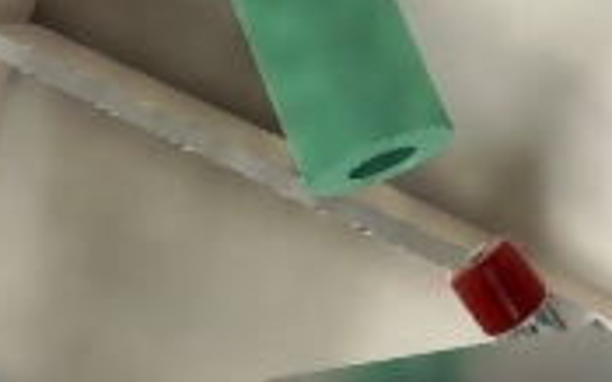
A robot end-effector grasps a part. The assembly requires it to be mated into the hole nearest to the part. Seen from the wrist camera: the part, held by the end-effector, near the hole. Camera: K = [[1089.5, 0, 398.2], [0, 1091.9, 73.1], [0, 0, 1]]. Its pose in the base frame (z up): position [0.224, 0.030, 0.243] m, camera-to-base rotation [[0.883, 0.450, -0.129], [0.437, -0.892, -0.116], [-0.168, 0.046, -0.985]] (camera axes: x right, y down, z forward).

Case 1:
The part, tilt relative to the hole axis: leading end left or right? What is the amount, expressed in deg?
Left, 14°
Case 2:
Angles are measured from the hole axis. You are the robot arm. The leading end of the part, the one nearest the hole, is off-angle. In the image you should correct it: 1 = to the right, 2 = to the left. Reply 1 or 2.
1
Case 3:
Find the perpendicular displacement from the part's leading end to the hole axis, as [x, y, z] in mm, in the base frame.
[-3.5, -11.3, -14.5]
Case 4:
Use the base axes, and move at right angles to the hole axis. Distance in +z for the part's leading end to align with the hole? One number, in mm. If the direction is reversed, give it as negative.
-14.5
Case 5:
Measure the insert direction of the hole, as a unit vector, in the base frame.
[-0.77, 0.58, -0.26]
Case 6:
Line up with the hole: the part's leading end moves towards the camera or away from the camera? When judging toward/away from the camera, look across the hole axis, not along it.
Away
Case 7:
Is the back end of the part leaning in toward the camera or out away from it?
away
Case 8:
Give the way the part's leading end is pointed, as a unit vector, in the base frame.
[-0.89, 0.45, 0.06]
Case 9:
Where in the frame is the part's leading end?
(473, 253)
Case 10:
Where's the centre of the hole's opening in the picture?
(382, 163)
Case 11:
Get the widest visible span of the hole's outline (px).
75 px
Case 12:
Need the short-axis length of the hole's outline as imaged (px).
17 px
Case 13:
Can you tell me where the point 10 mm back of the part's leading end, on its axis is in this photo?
(512, 305)
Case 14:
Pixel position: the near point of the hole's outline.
(378, 155)
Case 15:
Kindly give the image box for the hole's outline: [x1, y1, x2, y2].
[347, 146, 416, 179]
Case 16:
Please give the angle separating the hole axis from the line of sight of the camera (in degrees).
77°
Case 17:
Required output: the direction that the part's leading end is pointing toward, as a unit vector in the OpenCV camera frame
[-0.60, -0.80, 0.00]
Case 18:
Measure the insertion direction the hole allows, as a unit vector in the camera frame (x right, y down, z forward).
[-0.38, -0.88, 0.29]
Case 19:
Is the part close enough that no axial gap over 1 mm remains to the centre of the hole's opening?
No
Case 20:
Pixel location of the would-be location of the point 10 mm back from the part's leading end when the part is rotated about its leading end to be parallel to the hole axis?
(499, 314)
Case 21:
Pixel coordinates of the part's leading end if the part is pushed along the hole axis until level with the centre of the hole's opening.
(416, 122)
